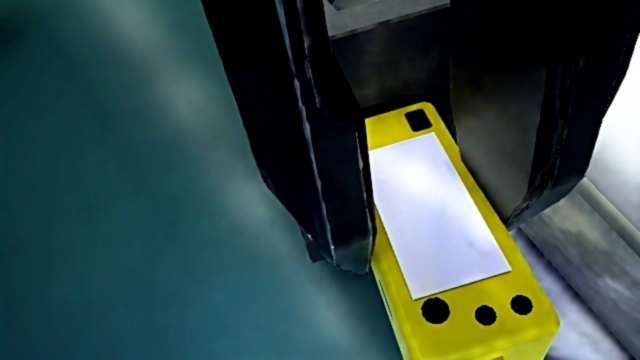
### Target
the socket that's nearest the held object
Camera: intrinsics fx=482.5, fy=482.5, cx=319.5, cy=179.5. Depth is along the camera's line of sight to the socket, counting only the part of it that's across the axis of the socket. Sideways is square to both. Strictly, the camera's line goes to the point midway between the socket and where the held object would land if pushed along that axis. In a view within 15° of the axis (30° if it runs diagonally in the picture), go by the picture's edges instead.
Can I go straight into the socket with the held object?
No. Swing the held object's back end 5° nearer to the camera, pivoting on its leading end. Shift the held object 2.5 mm to the left and 1.3 mm further from the camera. Then push it straight in.
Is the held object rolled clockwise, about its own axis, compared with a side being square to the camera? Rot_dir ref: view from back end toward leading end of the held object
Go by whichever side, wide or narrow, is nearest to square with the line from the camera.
Yes
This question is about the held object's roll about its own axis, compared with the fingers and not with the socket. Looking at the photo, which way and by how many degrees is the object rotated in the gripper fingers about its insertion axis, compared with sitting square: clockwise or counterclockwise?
counterclockwise, 2°
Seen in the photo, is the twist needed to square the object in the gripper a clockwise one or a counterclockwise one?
It's a clockwise twist.
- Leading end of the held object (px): (382, 139)
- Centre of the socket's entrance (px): (372, 141)
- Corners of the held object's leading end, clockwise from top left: (329, 126), (429, 97), (429, 151), (341, 177)
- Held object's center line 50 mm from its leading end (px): (462, 314)
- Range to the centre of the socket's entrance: 12.9 cm
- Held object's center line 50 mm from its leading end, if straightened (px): (464, 304)
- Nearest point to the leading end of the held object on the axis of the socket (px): (375, 147)
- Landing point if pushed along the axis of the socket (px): (379, 134)
